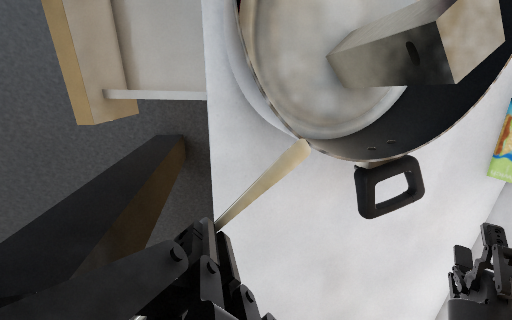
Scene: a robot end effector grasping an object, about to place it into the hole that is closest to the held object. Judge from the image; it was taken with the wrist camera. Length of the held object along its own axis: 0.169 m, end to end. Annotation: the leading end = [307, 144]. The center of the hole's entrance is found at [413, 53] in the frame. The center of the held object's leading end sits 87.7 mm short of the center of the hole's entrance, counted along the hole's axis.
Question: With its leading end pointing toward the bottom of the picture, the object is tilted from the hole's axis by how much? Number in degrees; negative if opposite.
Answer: 0
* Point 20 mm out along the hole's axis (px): [389, 76]
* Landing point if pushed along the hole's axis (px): [407, 52]

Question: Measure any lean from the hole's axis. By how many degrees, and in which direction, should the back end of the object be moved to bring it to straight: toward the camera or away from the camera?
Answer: 12°, away from the camera

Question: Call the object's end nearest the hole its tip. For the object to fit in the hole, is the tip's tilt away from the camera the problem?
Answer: Yes
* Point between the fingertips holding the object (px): [205, 243]
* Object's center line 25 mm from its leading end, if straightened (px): [281, 168]
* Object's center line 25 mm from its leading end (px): [281, 168]
